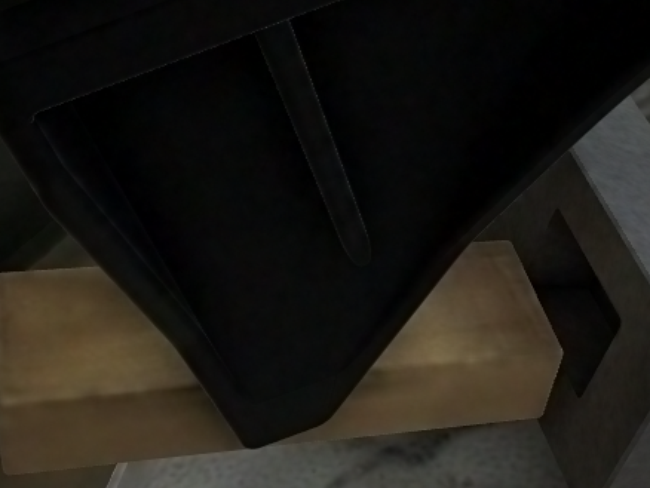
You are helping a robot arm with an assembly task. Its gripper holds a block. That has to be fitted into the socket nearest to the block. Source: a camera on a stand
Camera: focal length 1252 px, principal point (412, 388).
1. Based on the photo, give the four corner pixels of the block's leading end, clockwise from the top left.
(511, 237), (566, 352), (543, 419), (493, 305)
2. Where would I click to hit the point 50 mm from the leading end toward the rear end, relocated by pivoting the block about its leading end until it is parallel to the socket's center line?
(196, 313)
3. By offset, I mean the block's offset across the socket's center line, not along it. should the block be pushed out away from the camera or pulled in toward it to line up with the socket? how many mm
pulled in toward the camera, 4.2 mm
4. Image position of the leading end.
(527, 327)
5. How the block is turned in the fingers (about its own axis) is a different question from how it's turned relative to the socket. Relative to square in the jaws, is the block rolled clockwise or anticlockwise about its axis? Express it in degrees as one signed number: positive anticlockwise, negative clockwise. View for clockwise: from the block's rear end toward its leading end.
-1
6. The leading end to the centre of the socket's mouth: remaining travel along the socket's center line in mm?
4.2 mm
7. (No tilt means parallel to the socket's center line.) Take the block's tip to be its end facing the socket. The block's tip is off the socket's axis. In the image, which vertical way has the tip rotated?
Up
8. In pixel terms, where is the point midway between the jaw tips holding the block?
(270, 357)
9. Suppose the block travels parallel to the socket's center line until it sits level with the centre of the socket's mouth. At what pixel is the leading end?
(552, 328)
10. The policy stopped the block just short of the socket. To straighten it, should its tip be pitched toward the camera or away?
Its tip should be pitched away from the camera.
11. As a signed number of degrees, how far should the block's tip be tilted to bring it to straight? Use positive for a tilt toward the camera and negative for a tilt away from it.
-7°
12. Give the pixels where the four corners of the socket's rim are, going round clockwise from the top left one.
(557, 205), (622, 322), (579, 400), (520, 283)
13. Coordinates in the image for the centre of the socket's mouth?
(568, 301)
